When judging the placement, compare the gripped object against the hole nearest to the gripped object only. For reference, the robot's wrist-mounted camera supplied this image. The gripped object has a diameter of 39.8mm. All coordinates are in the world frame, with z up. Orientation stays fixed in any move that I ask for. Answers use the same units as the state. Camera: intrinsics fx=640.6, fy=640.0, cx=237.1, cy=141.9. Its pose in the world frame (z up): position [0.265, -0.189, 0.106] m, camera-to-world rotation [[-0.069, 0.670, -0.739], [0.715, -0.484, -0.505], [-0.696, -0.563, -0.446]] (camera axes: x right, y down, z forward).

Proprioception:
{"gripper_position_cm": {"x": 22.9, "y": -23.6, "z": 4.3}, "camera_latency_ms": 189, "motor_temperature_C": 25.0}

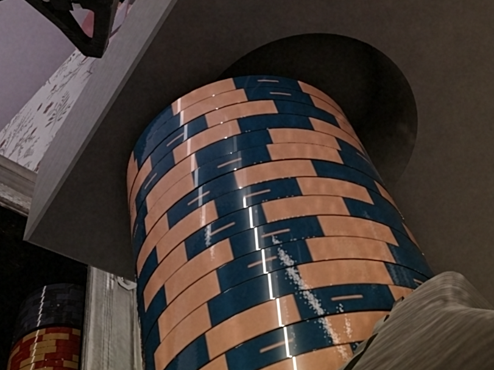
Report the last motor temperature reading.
25.0 C

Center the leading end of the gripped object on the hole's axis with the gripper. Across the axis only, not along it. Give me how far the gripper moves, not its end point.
{"x": -0.3, "y": 1.0, "z": -0.6}
